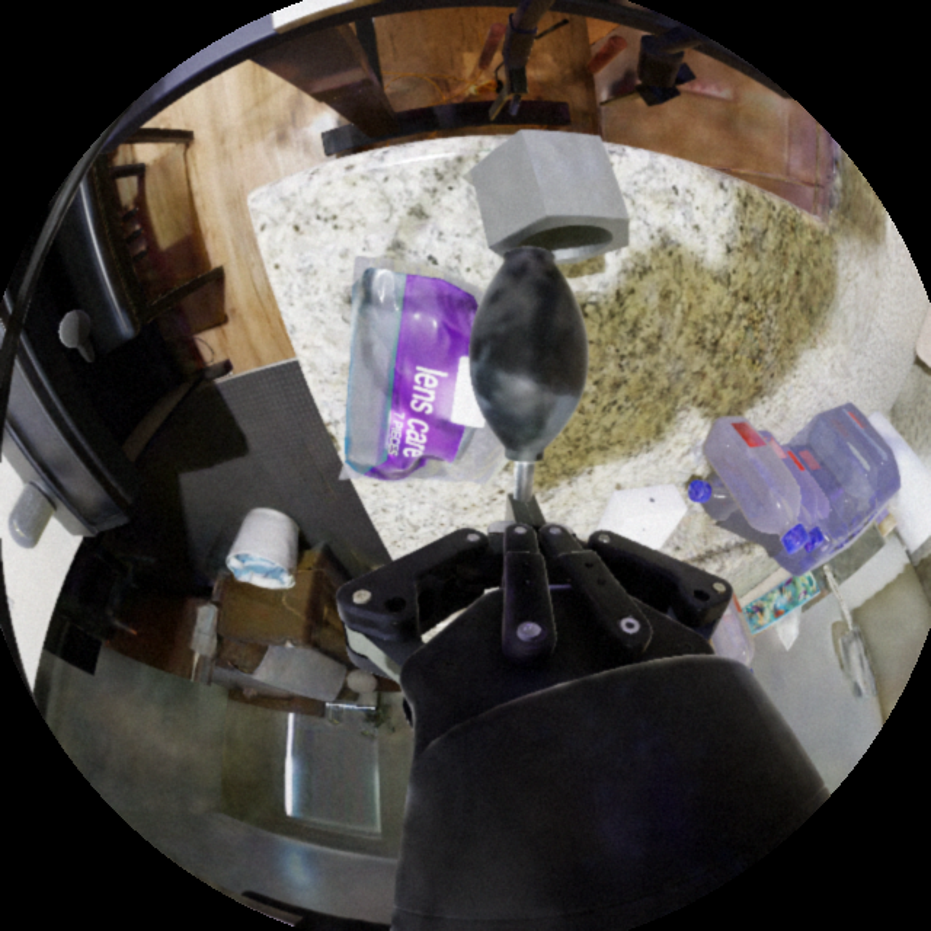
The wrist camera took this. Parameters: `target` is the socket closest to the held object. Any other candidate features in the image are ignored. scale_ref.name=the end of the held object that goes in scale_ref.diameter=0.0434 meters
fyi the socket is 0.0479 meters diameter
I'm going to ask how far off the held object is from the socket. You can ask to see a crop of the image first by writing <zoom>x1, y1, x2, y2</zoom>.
<zoom>380, 150, 750, 520</zoom>
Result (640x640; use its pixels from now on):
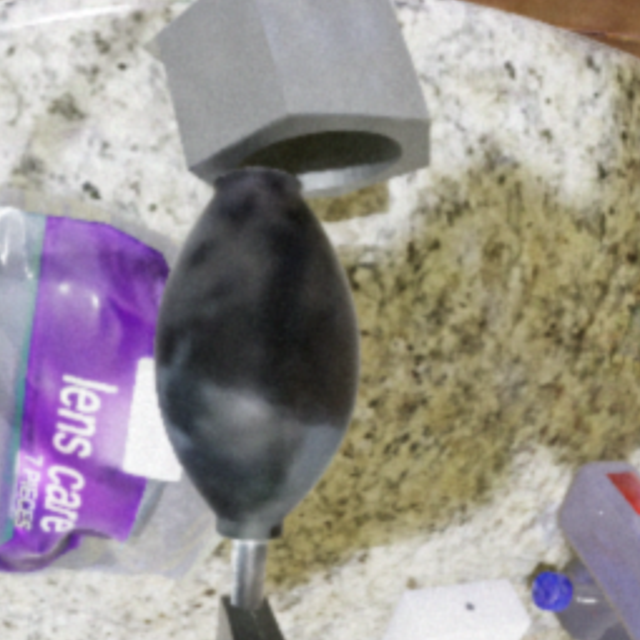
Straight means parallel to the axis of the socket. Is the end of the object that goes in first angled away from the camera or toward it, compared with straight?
away
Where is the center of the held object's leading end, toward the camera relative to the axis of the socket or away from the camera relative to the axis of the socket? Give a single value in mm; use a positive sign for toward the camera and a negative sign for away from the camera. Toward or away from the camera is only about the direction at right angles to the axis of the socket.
6.9
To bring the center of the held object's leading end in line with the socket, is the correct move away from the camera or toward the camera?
Away
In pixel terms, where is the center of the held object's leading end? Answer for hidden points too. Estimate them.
(257, 183)
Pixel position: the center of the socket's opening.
(318, 164)
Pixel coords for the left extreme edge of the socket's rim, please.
(234, 178)
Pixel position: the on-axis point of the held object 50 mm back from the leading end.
(258, 362)
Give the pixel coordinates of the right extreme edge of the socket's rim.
(402, 154)
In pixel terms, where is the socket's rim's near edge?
(315, 132)
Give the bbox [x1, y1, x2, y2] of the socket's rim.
[233, 130, 402, 191]
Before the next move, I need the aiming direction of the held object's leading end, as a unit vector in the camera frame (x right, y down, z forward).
[0.01, -0.97, -0.23]
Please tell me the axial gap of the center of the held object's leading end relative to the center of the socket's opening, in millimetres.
5.1 mm
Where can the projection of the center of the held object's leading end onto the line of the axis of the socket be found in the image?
(322, 180)
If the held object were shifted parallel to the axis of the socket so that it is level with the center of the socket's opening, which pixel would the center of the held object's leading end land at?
(253, 166)
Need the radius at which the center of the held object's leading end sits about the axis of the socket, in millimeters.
18.9 mm
